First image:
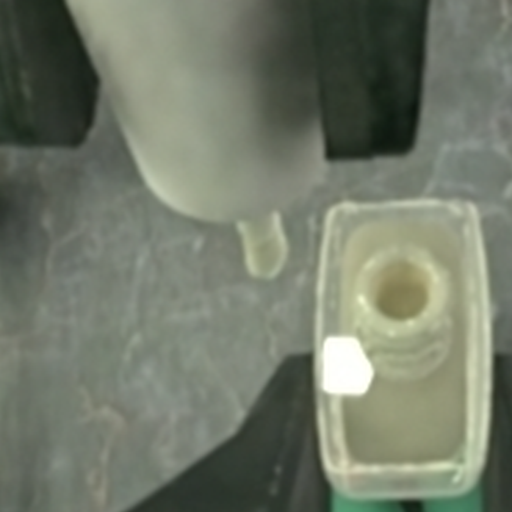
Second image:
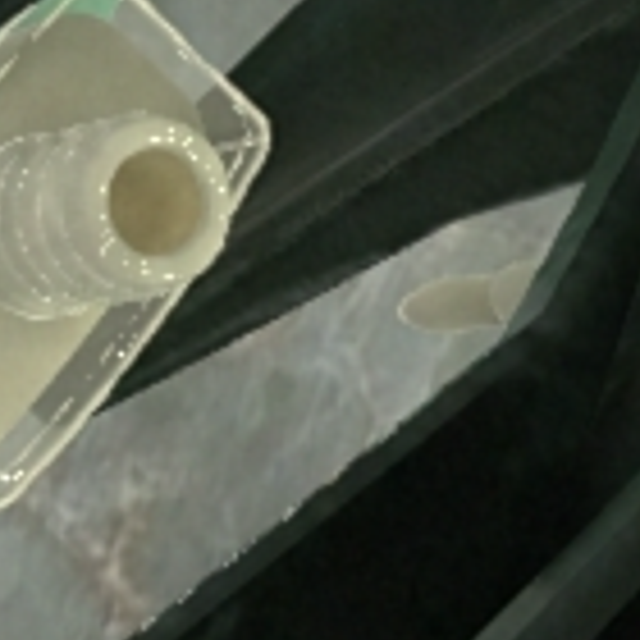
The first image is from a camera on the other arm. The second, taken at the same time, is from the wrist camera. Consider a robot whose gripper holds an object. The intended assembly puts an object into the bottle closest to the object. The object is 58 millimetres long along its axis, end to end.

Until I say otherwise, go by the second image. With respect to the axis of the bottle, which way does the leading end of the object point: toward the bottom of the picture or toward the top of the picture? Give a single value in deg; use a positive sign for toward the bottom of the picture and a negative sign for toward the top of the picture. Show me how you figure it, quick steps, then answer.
Leading end at x=415, y=309
10 mm back along its center line: x=513, y=297
If it were straight, that would be at x=523, y=294
The difference has a component of 1.3 px toward the bottom of the picture
At about 17.86 px/mm, that's 1.3 / 17.86 = 0.1 mm
Its tail end leans asin(0.1 / 10) = 1° that way, so its leading end points toward the top of the picture
So: -1
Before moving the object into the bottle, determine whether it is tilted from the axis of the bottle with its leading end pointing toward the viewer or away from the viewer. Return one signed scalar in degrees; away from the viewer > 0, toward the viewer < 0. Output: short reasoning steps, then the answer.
If it were straight, the object would be seen about 37° from end-on
It's seen about 34° from end-on
Its tail end leans 37 - 34 = 3° toward the viewer, so its leading end points away from the viewer
So: 3
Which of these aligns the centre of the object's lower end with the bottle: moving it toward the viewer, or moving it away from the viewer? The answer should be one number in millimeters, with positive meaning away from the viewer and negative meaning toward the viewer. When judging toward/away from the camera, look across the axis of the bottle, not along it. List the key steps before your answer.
The second image: leading end at x=415, y=309, bottle at x=158, y=201
The first image: leading end at x=270, y=267, bottle at x=401, y=290
Let g be the gap along the axis, d the offset away from the second image's camera, and s the offset downward in the second image
s ≈ 9.2 mm
In the second image it looks 13.4 mm out along the axis: 0.54 g + 0.84 d - 0.04 s = 13.4
In the first image it looks 3.3 mm out along the axis: 0.31 g - 0.69 d + 0.65 s = 3.3
Solving: g = 11.5 mm, d = 9.0 mm
So: -9.0
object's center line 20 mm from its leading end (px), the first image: x=245, y=174
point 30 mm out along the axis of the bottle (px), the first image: x=392, y=178
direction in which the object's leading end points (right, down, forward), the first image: [-0.01, 0.39, 0.92]
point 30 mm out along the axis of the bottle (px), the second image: x=464, y=131
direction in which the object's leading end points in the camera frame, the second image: [-0.48, 0.05, 0.87]
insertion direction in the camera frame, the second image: [-0.54, 0.07, 0.84]
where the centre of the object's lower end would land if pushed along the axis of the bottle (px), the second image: x=304, y=325
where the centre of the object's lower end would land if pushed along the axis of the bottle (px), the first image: x=285, y=302
